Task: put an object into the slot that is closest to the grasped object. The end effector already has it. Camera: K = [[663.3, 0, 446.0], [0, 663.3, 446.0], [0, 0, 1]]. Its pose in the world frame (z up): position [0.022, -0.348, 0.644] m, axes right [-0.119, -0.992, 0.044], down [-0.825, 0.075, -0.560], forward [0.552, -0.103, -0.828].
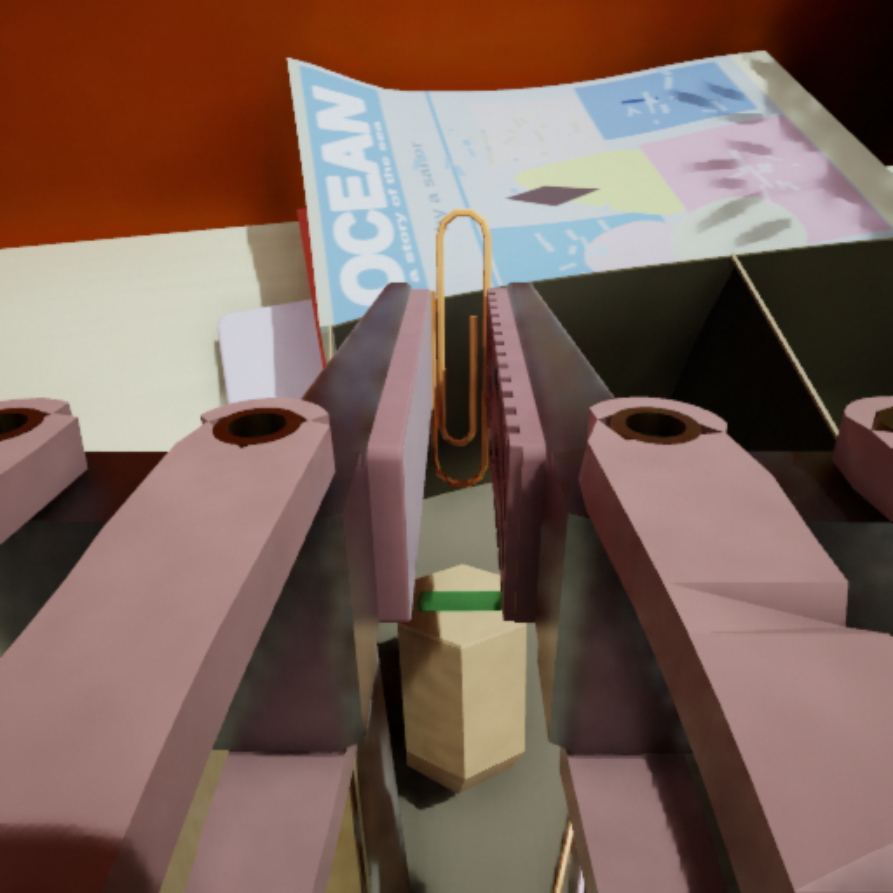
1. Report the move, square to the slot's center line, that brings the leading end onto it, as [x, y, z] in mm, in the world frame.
[-2.6, 0.6, 1.8]

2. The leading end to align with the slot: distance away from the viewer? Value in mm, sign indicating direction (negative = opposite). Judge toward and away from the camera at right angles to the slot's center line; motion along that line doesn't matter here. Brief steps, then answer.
Leading end at [459, 486], slot at [461, 600]
Gap along the axis ≈ 22.0 mm
Pushed straight in, it lands at [462, 591]
Its miss has a component of 9.7 px away from the viewer
Scale that way ≈ 3.02 px/mm
Offset = 9.7 / 3.02 = 3.2 mm
Answer: -3.2

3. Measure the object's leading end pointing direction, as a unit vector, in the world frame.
[-0.59, 0.02, -0.81]

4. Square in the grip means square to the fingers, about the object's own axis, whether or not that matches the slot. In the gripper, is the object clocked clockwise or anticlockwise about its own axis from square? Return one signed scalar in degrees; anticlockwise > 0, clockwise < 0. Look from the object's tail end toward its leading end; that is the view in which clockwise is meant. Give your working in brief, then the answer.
Across its leading end, its midline runs from [440, 485] to [479, 488]
Square in the fingers, that would run from [439, 486] to [479, 486]
So it's rolled about 12° clockwise
Answer: -12

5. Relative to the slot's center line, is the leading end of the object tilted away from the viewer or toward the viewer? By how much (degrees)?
1 degree toward

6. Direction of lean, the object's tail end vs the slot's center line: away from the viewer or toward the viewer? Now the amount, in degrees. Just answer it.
1 degree away

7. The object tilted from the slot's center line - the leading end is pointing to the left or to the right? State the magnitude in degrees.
1 degree left

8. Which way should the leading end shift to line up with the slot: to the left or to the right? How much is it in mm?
0.2 mm left

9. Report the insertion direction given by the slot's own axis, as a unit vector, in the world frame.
[-0.57, 0.00, -0.82]
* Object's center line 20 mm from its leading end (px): [459, 378]
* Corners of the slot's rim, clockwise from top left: [421, 592], [502, 591], [504, 610], [419, 611]
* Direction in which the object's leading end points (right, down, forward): [0.01, 0.94, 0.34]
